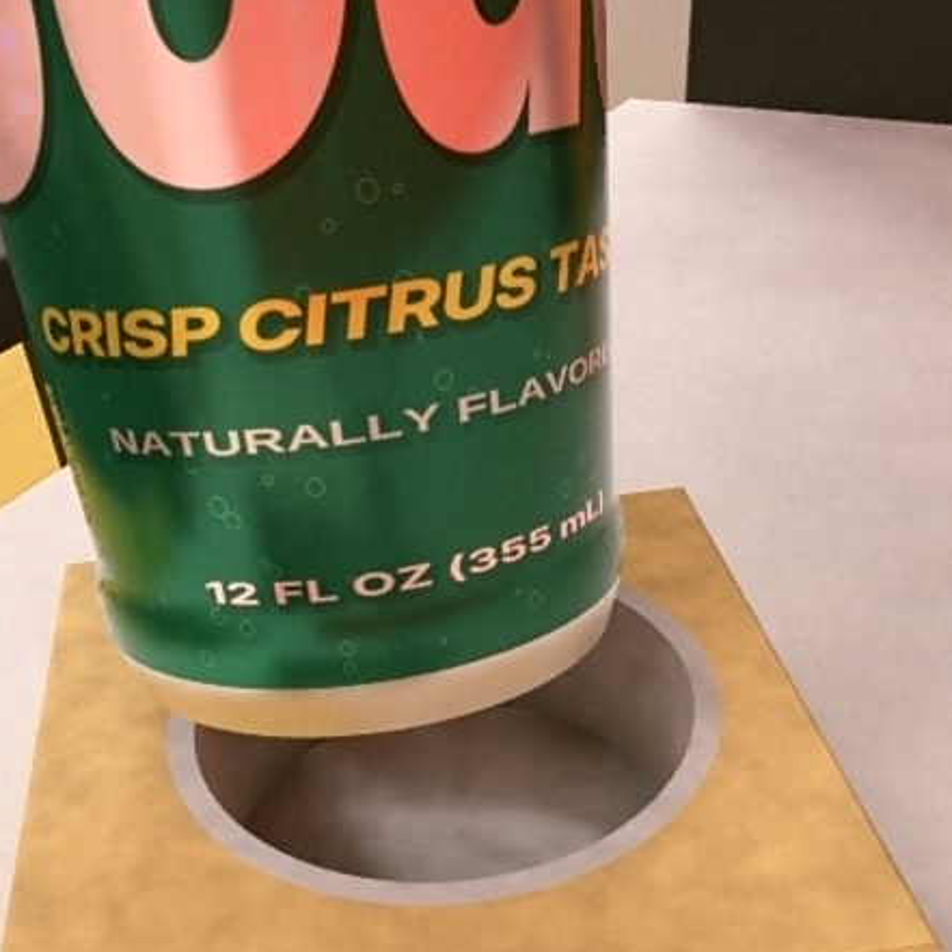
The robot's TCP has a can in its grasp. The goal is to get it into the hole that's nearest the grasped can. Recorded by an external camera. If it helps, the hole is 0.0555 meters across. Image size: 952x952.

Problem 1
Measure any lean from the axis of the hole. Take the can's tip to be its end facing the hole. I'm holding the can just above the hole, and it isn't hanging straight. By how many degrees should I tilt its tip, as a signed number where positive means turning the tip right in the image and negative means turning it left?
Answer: -2°

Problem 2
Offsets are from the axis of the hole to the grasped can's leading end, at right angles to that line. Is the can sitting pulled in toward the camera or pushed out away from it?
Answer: Pushed out away from the camera, 3.5 mm.

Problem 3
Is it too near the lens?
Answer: No

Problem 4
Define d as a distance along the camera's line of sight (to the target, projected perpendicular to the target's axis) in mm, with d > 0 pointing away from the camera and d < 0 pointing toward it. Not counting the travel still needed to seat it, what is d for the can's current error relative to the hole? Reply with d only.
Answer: 3.5

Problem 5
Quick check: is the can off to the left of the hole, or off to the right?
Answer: It's off to the left.

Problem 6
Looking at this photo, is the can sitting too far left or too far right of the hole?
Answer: It's sitting too far left.

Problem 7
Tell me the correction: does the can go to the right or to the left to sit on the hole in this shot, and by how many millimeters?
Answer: To the right, 6.6 millimeters

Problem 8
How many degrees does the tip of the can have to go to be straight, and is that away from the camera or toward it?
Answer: 12°, away from the camera
